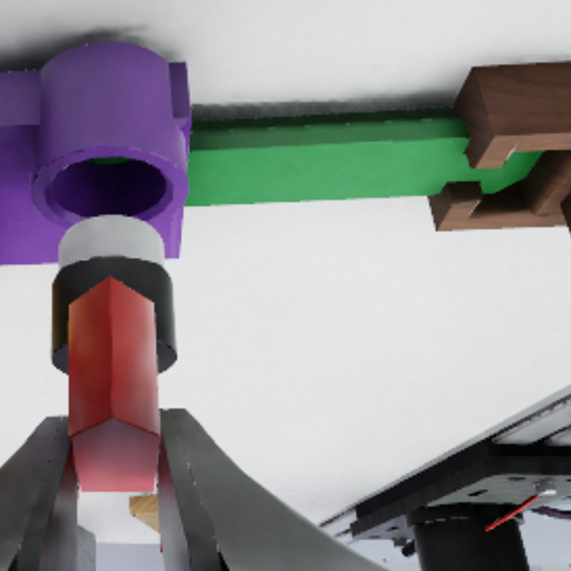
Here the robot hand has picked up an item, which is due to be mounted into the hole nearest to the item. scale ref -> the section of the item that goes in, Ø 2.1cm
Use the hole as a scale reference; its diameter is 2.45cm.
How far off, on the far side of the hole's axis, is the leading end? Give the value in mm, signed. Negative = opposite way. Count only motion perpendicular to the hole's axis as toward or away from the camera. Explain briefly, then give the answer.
Leading end at (110, 238), hole at (109, 195)
Gap along the axis ≈ 13.0 mm
Pushed straight in, it lands at (109, 185)
Its miss has a component of 9.6 px towards the camera
Scale that way ≈ 2.62 px/mm
Offset = 9.6 / 2.62 = 3.7 mm
Final answer: -3.7

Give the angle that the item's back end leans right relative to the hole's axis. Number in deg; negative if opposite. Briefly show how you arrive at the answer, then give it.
Leading end at (110, 238)
30 mm back along its center line: (114, 378)
If it were straight, that would be at (114, 378)
The difference has a component of 0.8 px left
At about 5.39 px/mm, that's 0.8 / 5.39 = 0.1 mm
Its back end leans asin(0.1 / 30) = 0° that way
Final answer: 0

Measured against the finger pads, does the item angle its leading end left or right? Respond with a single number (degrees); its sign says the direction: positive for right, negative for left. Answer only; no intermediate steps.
0

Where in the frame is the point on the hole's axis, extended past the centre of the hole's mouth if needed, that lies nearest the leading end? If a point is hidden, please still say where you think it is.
(110, 247)

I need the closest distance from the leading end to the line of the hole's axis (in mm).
3.7 mm
